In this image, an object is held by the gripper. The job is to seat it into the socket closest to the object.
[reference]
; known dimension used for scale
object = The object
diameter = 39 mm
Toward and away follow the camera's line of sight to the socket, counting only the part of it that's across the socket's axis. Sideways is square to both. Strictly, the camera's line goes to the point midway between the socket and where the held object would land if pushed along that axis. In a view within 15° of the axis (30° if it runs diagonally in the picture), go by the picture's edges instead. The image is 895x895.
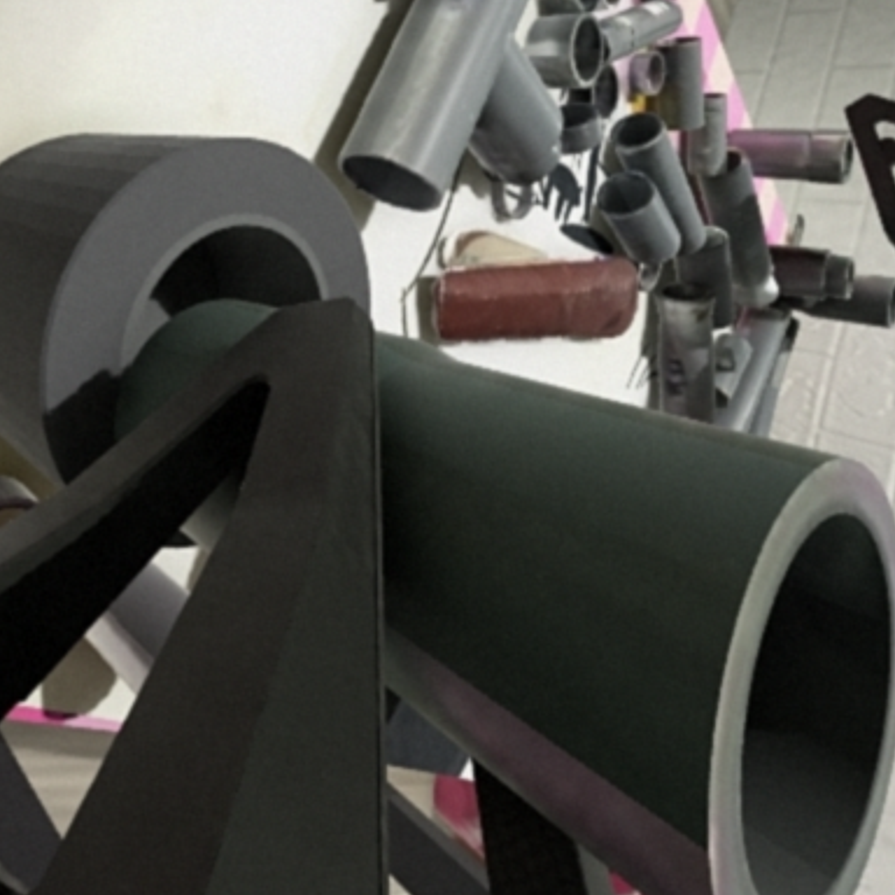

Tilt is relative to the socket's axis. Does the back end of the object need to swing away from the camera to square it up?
Yes
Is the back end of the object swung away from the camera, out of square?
No
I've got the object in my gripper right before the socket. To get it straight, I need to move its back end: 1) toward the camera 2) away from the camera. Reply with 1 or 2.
2
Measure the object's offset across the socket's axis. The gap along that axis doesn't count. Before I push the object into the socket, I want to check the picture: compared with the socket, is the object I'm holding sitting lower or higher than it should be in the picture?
lower
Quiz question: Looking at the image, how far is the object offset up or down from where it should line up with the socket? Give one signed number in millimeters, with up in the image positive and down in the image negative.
-12 mm
